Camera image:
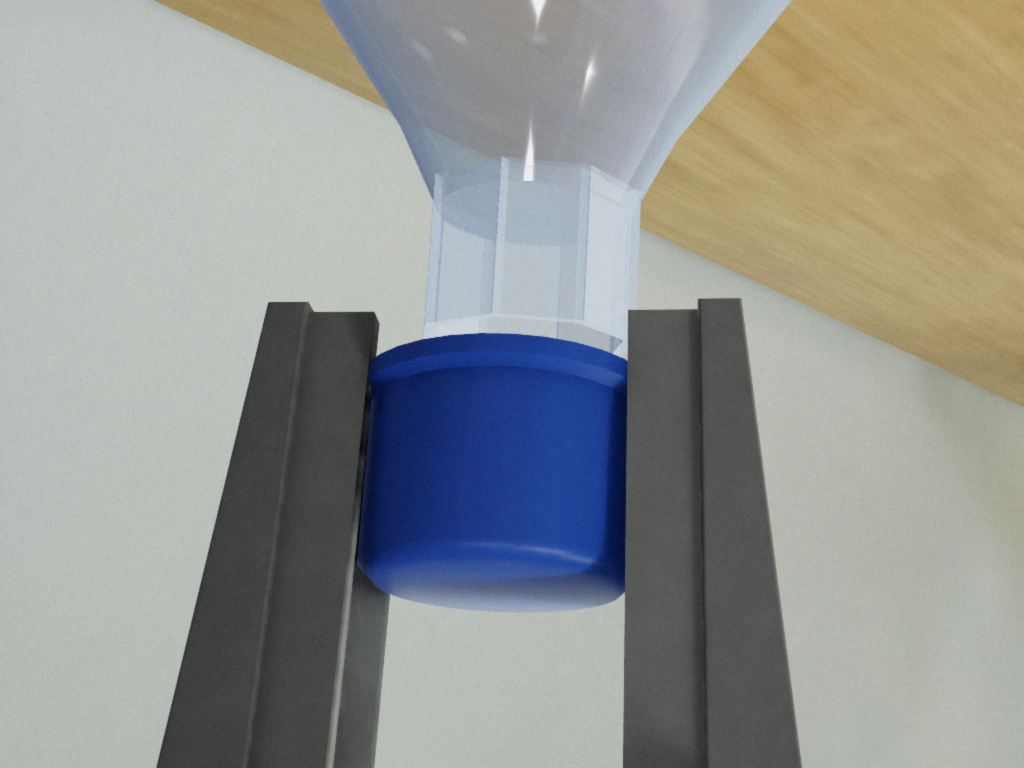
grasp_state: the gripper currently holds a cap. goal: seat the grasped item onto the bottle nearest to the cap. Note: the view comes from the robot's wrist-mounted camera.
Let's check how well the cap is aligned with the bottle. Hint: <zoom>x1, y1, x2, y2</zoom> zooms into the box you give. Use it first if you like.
<zoom>190, 80, 780, 670</zoom>
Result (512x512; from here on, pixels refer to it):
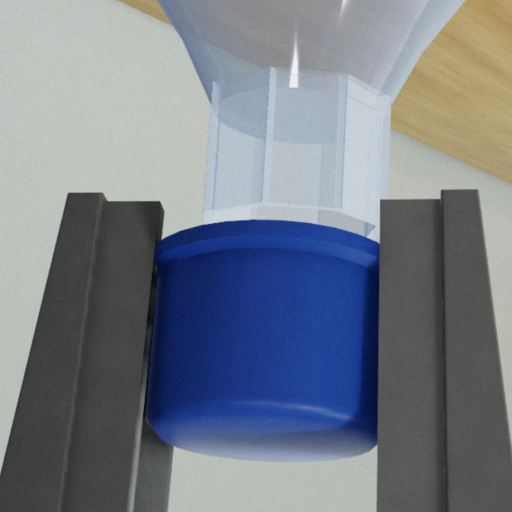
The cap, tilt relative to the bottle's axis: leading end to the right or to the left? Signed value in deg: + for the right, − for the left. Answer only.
-1
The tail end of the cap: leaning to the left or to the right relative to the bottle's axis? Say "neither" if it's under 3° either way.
neither
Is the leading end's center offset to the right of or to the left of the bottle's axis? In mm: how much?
Left, 1.8 mm
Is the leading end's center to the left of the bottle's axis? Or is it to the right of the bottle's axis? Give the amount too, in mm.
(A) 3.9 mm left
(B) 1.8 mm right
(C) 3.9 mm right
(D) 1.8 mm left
D
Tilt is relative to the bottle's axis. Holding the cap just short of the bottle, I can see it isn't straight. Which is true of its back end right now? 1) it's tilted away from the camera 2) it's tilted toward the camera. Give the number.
2
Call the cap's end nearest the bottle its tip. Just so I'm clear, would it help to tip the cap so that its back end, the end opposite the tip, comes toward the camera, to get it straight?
No
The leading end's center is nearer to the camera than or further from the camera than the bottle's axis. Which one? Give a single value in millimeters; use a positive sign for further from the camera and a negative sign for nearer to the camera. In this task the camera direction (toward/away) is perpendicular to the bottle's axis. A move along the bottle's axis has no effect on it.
-11.9
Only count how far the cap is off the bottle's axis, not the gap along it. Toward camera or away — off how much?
11.9 mm toward the camera.
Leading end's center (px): (275, 270)
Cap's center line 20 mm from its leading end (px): (268, 418)
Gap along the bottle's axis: 8.9 mm
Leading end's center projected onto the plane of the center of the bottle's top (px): (279, 206)
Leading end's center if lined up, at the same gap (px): (287, 287)
